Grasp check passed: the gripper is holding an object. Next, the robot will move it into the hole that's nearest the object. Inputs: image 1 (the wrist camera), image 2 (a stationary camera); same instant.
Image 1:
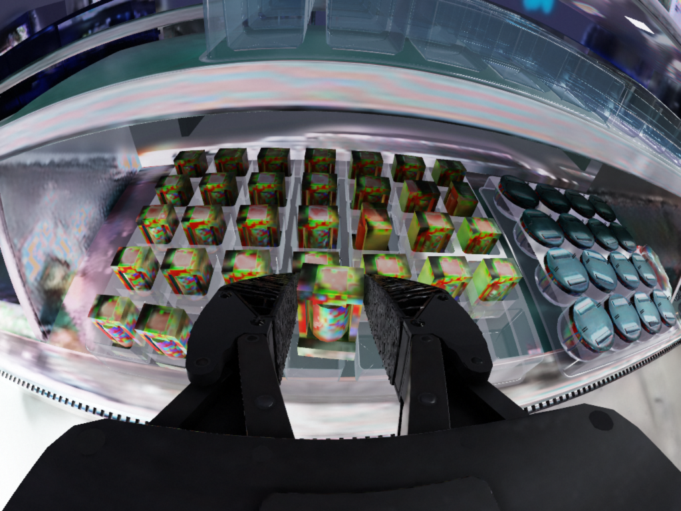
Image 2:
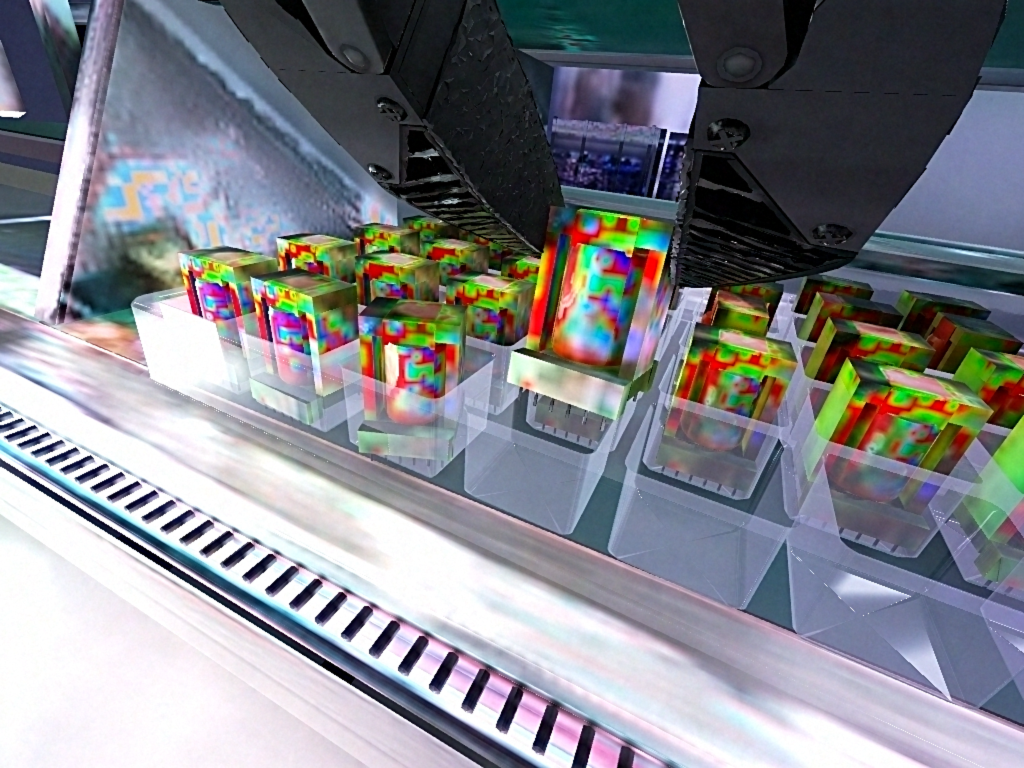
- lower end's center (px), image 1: (328, 338)
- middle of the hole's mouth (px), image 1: (312, 339)
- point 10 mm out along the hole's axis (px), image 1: (312, 332)
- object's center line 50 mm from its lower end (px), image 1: (331, 281)
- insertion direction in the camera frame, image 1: [-0.08, 0.65, 0.75]
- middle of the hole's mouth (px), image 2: (549, 400)
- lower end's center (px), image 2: (579, 400)
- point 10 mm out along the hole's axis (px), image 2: (554, 372)
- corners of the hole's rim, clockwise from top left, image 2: (459, 409), (519, 360), (628, 393), (592, 456)
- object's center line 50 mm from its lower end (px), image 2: (618, 225)
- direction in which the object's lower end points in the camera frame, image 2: [-0.16, 0.93, 0.34]
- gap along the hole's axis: 3.8 mm
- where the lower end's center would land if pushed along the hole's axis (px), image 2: (577, 411)
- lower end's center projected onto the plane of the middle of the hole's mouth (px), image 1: (327, 340)
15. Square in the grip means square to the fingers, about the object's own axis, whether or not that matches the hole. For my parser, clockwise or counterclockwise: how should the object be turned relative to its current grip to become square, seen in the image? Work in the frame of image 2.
counterclockwise
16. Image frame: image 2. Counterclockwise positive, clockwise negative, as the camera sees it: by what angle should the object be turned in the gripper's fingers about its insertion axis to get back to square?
6°
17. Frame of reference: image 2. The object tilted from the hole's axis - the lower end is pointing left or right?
left
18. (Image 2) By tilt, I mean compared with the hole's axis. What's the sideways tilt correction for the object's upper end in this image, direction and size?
Left, 2°
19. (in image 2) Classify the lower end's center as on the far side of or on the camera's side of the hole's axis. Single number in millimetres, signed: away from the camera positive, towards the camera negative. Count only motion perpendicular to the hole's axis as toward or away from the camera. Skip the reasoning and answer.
-3.3
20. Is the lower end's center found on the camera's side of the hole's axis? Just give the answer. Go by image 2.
yes
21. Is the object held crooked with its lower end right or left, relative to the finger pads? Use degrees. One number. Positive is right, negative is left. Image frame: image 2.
0
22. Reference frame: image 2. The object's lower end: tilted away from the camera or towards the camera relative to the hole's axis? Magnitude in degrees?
towards, 9°
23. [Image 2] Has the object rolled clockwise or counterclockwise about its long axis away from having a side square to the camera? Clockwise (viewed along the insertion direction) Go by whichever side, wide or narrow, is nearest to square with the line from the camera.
clockwise
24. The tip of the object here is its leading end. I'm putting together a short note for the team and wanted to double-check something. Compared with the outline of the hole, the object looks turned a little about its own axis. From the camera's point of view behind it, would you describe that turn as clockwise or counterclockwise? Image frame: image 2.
Clockwise
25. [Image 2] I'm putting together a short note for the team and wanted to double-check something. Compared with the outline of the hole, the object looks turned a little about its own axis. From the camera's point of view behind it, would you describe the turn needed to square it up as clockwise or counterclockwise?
Counterclockwise
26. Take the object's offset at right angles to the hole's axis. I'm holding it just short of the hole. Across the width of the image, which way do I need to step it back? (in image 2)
To the left.
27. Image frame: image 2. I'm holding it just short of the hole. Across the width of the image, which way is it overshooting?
To the right.
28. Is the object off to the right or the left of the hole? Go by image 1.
It's off to the right.
